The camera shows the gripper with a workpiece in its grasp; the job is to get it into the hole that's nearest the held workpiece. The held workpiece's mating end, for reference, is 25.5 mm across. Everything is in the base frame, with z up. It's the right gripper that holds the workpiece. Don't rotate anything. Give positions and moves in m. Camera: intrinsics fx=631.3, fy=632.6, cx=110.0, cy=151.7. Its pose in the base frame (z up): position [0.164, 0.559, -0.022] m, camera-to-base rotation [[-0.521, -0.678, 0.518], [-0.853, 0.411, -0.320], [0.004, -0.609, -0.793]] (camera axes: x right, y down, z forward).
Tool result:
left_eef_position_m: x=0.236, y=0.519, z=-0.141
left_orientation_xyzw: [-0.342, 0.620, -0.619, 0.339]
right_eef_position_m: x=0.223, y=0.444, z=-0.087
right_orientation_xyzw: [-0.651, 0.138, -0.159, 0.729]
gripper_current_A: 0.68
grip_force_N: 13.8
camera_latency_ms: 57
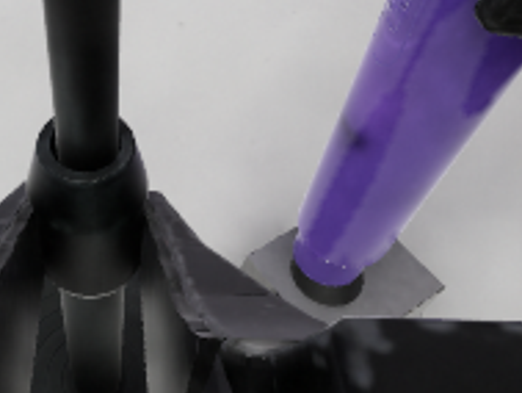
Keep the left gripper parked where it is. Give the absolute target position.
x=0.236, y=0.519, z=-0.141

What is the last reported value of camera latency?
57 ms
